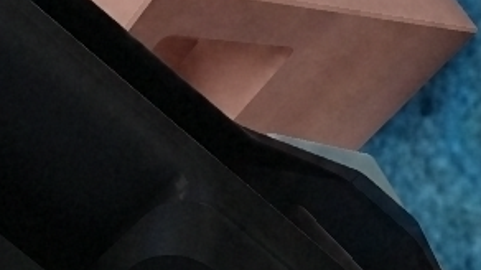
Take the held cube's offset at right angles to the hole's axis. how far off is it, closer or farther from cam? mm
farther, 9.2 mm

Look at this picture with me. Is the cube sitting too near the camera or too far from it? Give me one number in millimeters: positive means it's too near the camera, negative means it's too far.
-9.2 mm

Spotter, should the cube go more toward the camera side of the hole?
Yes

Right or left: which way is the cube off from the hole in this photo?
It's off to the right.

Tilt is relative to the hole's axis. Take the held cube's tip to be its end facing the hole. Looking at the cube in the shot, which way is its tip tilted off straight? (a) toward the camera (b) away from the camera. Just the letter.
b

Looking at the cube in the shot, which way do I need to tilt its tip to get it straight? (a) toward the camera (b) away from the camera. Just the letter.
a

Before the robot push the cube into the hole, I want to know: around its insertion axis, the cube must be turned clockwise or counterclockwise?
Counterclockwise

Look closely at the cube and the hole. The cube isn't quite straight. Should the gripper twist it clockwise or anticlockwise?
anticlockwise
